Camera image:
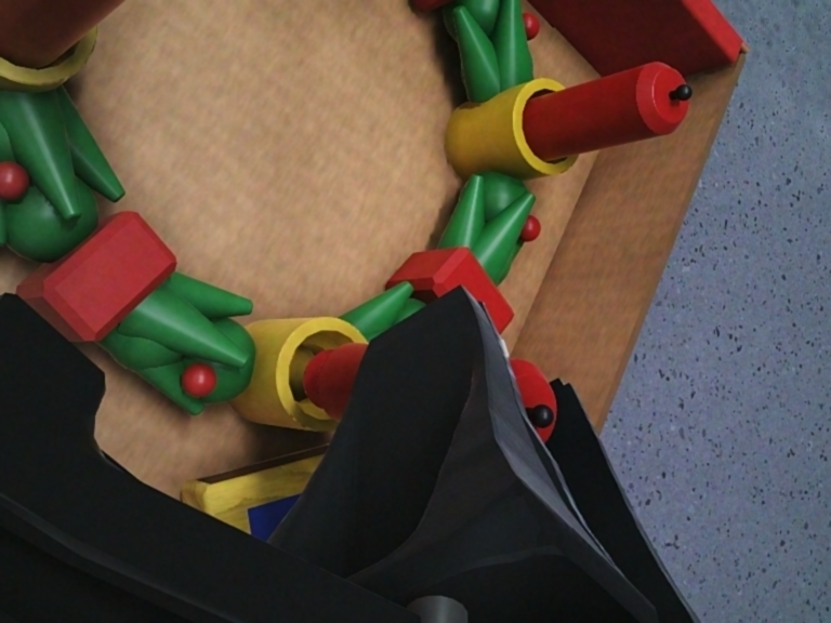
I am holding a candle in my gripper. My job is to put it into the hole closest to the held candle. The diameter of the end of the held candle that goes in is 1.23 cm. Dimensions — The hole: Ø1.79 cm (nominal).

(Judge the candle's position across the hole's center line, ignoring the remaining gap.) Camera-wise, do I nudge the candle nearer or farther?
farther
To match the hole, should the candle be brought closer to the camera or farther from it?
Farther
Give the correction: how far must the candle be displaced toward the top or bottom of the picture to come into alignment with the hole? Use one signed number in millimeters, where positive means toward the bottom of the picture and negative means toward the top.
-0.9 mm
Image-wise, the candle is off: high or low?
Low
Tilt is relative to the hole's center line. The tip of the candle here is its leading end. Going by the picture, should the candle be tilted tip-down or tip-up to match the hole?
tip-down
